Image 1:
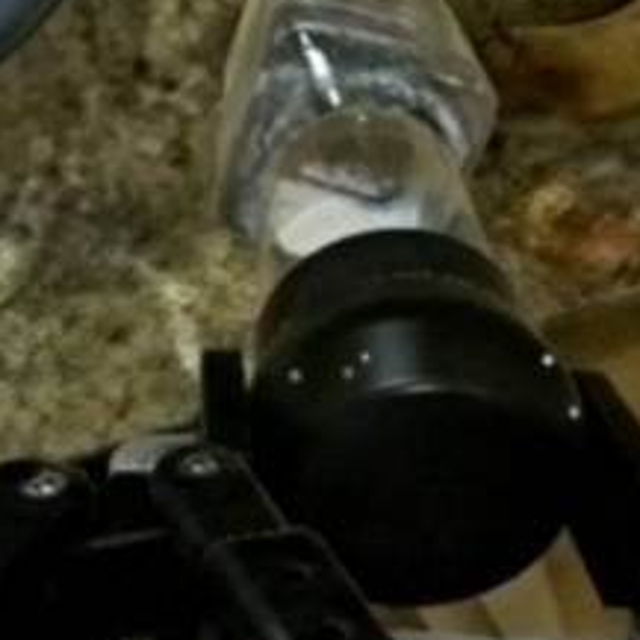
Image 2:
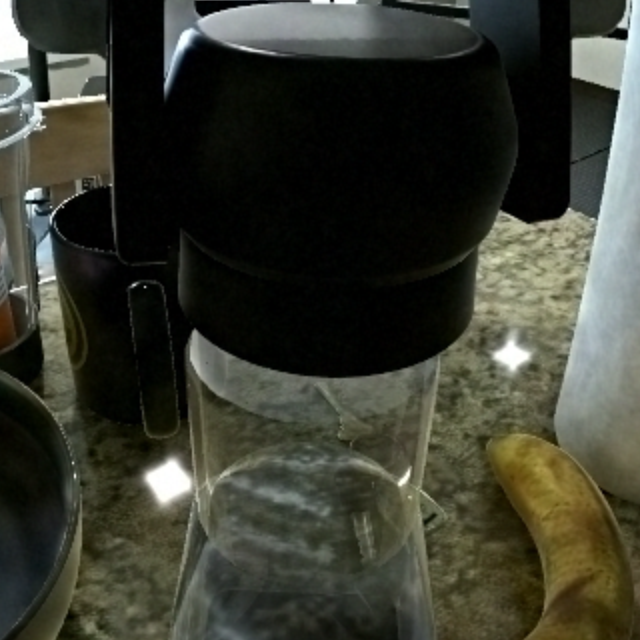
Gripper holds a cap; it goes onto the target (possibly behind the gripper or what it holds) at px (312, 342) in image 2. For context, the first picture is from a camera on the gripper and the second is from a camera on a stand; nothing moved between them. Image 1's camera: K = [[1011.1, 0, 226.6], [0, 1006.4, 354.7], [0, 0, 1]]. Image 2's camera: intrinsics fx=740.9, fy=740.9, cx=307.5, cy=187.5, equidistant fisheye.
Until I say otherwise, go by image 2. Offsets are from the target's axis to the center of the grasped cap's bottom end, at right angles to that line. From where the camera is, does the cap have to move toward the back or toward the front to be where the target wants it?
back
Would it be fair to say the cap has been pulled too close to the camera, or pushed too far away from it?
pulled
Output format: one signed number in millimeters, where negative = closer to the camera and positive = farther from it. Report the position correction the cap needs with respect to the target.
2
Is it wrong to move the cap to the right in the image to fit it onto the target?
Yes
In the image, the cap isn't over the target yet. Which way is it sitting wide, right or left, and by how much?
Right, 2 mm
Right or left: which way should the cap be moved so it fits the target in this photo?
left
